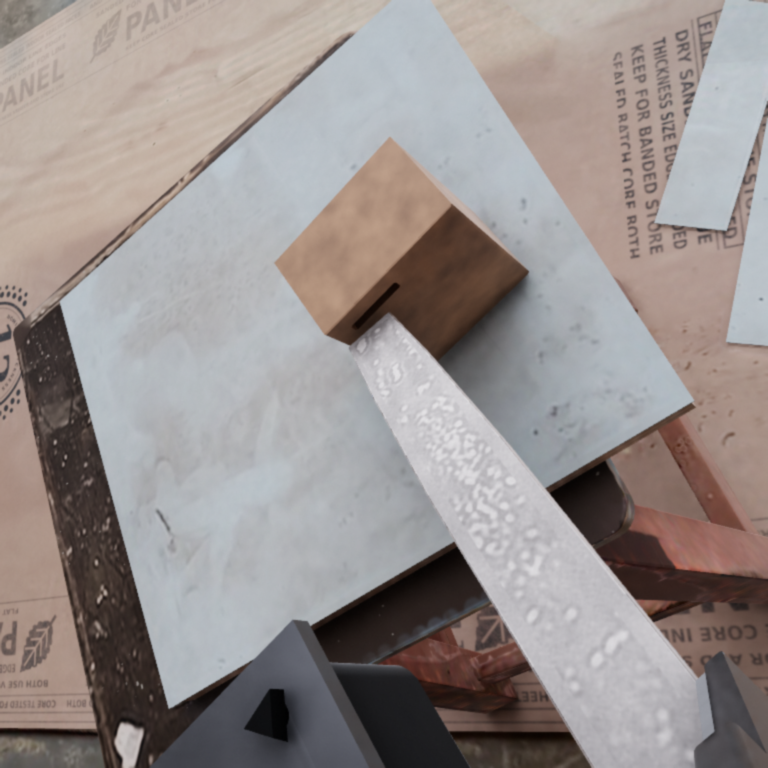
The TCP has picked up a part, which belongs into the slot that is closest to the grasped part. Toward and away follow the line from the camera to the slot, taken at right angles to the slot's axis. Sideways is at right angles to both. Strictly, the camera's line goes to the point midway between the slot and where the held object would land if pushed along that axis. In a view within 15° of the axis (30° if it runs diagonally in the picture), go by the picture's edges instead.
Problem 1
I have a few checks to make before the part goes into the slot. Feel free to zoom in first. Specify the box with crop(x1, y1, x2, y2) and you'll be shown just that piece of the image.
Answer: crop(270, 270, 580, 580)
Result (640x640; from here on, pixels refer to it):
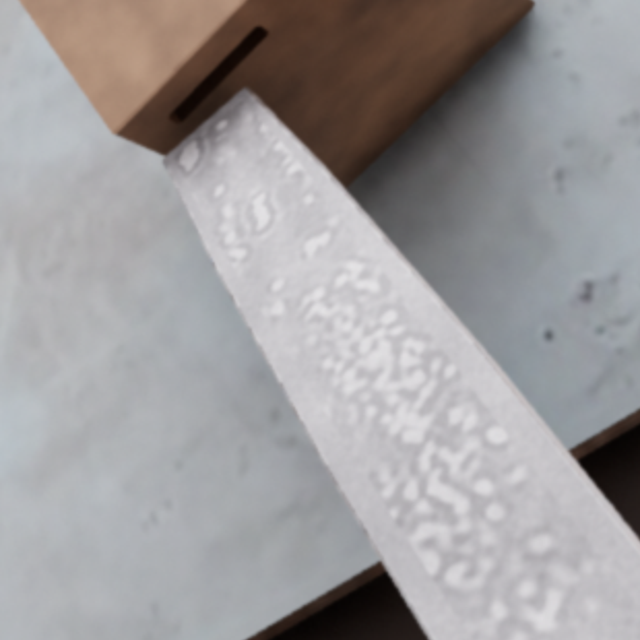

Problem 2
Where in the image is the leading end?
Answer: [208, 128]

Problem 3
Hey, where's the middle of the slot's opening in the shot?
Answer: [217, 75]

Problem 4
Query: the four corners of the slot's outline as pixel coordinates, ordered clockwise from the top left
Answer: [257, 24], [270, 32], [179, 124], [165, 118]

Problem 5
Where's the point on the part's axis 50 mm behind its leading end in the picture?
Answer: [325, 292]

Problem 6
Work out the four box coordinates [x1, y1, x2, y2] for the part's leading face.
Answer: [160, 84, 256, 171]

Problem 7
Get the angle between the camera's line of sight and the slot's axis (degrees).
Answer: 56°

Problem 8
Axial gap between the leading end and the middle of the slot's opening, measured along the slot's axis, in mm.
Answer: 4.7 mm

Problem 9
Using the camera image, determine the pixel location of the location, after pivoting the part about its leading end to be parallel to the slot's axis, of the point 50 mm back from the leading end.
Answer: [369, 345]

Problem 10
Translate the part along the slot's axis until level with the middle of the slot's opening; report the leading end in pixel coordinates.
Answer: [194, 109]

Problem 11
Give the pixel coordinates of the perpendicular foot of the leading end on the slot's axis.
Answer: [232, 94]

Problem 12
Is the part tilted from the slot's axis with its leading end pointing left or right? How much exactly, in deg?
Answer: 0°

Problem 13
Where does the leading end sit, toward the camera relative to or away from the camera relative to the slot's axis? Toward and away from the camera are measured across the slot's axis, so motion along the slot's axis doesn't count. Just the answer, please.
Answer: away

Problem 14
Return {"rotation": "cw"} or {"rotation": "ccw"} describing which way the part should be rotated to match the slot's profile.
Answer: {"rotation": "ccw"}

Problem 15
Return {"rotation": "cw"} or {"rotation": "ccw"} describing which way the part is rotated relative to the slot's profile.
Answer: {"rotation": "cw"}

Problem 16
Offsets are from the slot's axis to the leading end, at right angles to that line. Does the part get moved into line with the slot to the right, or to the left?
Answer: right

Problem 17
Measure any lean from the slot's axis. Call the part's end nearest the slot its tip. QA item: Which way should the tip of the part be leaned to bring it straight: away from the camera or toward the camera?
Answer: The tip should be leaned 21° toward the camera.

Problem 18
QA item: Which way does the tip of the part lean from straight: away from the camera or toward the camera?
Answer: The tip leans 21° away from the camera.

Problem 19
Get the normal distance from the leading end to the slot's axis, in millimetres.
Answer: 7.8 mm
